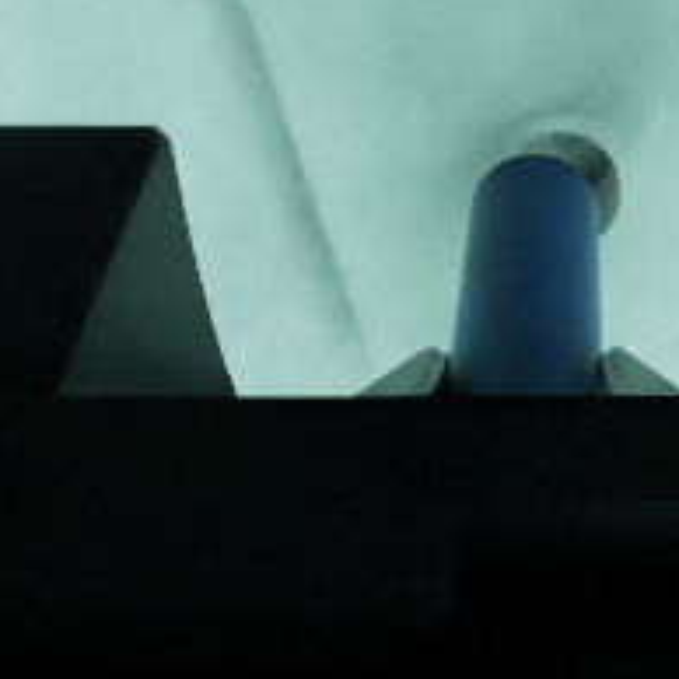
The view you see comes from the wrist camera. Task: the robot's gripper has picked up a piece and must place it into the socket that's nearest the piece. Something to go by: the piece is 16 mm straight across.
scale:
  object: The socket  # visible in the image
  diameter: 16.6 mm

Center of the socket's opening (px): [556, 193]
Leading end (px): [534, 213]
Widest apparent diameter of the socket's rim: 129 px
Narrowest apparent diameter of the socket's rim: 119 px
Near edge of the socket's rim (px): [555, 131]
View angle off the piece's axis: 28.3°

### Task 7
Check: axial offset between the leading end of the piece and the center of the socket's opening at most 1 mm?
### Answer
No
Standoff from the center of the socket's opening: 9.0 mm
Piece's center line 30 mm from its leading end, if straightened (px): [533, 358]
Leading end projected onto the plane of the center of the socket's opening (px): [534, 178]

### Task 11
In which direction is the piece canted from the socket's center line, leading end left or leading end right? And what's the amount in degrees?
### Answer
Right, 1.4°

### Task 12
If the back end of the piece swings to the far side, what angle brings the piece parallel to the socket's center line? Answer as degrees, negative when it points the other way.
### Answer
+0.3
